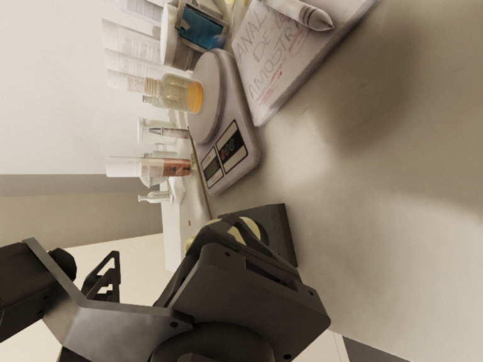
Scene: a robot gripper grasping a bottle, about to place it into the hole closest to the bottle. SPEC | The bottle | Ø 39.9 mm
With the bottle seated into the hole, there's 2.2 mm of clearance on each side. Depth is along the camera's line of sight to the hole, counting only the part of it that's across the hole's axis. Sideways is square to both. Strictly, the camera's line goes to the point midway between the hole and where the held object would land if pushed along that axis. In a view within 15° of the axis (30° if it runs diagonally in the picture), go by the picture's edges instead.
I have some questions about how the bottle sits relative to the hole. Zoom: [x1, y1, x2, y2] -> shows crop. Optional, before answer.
[190, 190, 300, 300]
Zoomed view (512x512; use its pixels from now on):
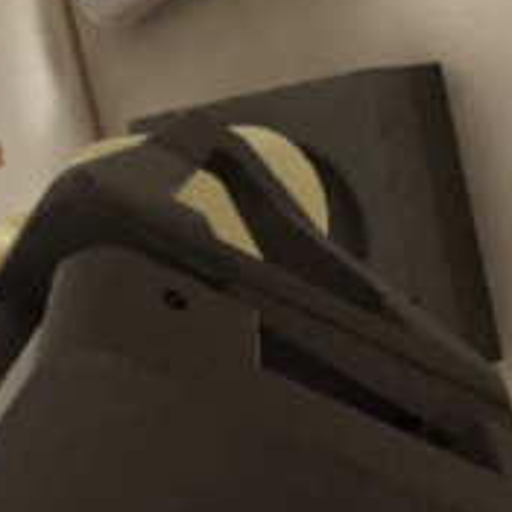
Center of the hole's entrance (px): [281, 236]
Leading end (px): [255, 213]
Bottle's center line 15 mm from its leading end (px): [217, 222]
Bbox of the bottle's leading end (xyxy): [189, 127, 330, 302]
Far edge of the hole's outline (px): [210, 257]
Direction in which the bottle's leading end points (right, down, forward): [0.57, 0.10, 0.82]
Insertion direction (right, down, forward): [0.57, 0.08, 0.82]
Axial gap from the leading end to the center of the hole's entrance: 5 mm
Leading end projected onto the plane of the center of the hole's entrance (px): [268, 209]
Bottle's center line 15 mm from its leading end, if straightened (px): [217, 224]
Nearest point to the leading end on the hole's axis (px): [269, 240]
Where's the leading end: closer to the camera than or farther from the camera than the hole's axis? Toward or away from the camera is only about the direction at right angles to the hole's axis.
Farther
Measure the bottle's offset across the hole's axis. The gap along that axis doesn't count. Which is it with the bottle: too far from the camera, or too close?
Too far from the camera, 2 mm.
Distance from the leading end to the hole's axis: 7 mm
